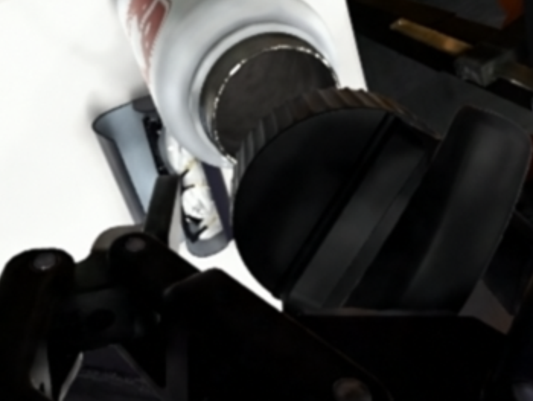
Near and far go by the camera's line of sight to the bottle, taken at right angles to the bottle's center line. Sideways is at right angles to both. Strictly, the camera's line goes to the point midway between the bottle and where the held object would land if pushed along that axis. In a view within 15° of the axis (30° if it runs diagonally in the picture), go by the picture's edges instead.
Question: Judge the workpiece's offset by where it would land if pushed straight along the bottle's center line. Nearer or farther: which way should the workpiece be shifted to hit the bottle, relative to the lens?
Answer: Nearer
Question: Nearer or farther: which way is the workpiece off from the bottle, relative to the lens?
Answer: Farther
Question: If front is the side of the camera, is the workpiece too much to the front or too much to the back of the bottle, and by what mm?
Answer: Too much to the back, 5 mm.
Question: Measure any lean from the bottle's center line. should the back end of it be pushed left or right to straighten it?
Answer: right
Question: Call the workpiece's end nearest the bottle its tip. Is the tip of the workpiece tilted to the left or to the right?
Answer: The tip is tilted to the right.
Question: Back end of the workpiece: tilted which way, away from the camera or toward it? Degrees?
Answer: Toward the camera, 15°
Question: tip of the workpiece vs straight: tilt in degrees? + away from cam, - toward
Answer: +15°
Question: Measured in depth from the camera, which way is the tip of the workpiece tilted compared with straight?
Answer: Away from the camera
